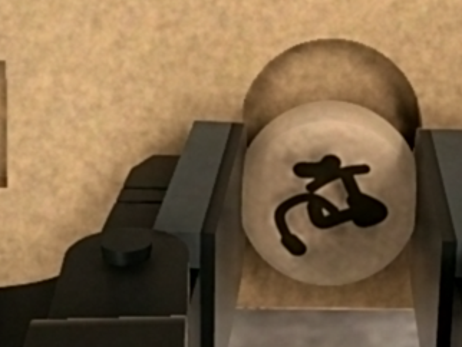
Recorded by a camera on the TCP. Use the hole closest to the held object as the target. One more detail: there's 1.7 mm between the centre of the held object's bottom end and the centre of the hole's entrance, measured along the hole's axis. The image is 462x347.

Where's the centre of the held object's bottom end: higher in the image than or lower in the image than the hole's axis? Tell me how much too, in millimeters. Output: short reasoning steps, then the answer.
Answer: Leading end at (329, 177), hole at (331, 128)
Gap along the axis ≈ 1.7 mm
Pushed straight in, it lands at (329, 174)
Its miss has a component of 45.8 px down in the image
Scale that way ≈ 6.98 px/mm
Offset = 45.8 / 6.98 = 6.6 mm
So: lower, 6.6 mm

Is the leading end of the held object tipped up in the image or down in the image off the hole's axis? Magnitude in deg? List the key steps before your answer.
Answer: Leading end at (329, 177)
10 mm back along its center line: (328, 207)
If it were straight, that would be at (329, 197)
The difference has a component of 10.4 px down in the image
At about 7.45 px/mm, that's 10.4 / 7.45 = 1.4 mm
Its back end leans asin(1.4 / 10) = 8° that way, so its leading end points up in the image
So: up, 8°
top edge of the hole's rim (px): (331, 38)
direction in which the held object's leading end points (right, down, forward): [0.00, -0.24, 0.97]
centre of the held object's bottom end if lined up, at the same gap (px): (331, 131)
